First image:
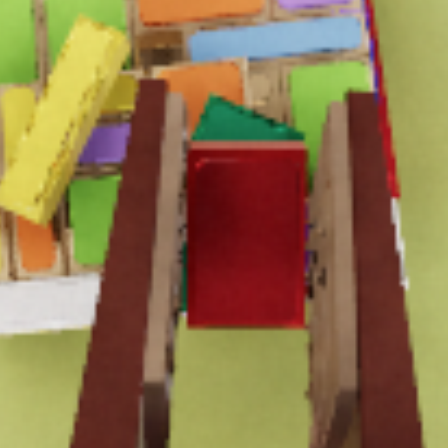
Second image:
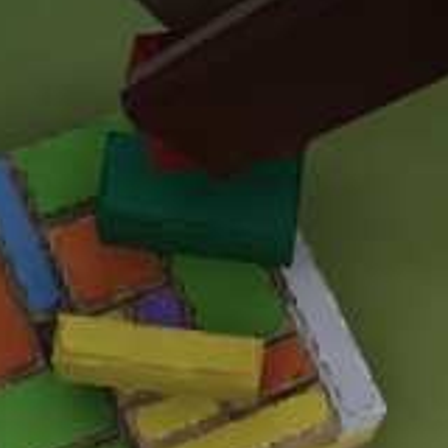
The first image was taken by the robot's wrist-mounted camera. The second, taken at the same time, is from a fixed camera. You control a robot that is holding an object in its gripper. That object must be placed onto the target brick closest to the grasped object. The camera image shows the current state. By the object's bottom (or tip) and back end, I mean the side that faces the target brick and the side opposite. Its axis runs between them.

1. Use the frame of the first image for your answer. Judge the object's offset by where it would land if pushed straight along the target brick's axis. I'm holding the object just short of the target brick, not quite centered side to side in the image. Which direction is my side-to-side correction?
Leftward.
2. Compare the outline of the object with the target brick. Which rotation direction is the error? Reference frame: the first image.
Counterclockwise
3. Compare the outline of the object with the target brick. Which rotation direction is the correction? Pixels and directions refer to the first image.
Clockwise
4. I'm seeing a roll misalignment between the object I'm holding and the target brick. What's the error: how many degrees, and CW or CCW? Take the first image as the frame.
24° CCW
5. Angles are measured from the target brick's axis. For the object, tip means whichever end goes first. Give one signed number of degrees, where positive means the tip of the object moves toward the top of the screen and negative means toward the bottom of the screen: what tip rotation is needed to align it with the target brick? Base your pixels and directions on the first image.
-15
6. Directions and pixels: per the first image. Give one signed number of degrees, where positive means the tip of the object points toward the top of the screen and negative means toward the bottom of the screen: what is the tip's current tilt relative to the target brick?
15
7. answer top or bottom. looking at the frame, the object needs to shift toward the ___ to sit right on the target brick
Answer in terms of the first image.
top
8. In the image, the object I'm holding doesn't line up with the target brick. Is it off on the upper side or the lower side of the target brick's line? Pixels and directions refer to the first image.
lower
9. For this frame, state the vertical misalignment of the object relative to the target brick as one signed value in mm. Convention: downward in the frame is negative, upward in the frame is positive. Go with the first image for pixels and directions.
-3.8 mm
